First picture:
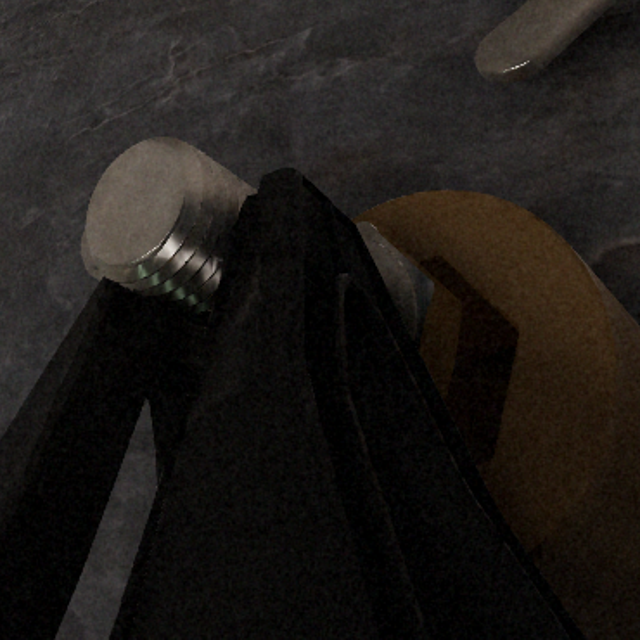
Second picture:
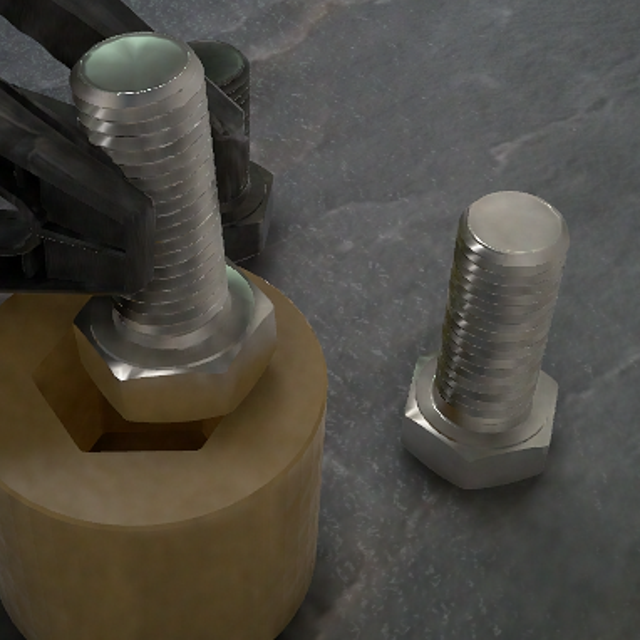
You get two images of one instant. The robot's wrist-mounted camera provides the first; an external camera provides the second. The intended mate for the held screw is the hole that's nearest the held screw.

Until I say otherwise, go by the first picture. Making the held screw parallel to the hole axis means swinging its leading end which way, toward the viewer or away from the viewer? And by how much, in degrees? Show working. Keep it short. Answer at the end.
If it were straight, the held screw would be seen about 37° from end-on
It's seen about 33° from end-on
Its tail end leans 37 - 33 = 4° toward the viewer, so its leading end points away from the viewer
Final answer: Toward, 4°

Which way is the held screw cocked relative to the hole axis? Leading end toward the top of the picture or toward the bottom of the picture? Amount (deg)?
Up, 4°

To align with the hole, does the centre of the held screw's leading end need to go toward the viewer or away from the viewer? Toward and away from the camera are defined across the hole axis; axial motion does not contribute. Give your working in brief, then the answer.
The first picture: leading end at [374, 344], hole at [409, 368]
The second picture: leading end at [179, 361], hole at [142, 374]
Let g be the gap along the axis, d the offset away from the first picture's camera, and s the offset downward in the first picture
s ≈ 0.5 mm
In the first picture it looks 5.2 mm out along the axis: 0.57 g + 0.82 d = 5.2
In the second picture it looks 5.4 mm across the axis (right is positive): 1.0 d - 0.05 s = 5.4
Solving: g = 1.3 mm, d = 5.4 mm
Final answer: Toward
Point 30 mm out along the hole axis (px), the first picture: [280, 265]
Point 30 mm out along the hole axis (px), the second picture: [130, 215]
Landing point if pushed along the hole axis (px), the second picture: [180, 367]
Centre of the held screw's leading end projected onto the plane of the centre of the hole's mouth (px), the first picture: [379, 348]

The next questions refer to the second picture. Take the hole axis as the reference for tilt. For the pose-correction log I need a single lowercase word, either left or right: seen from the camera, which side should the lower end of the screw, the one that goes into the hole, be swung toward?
left

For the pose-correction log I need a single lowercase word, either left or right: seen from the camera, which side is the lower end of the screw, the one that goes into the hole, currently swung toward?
right

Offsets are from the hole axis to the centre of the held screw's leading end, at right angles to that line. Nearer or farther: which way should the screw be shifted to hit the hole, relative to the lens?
Nearer
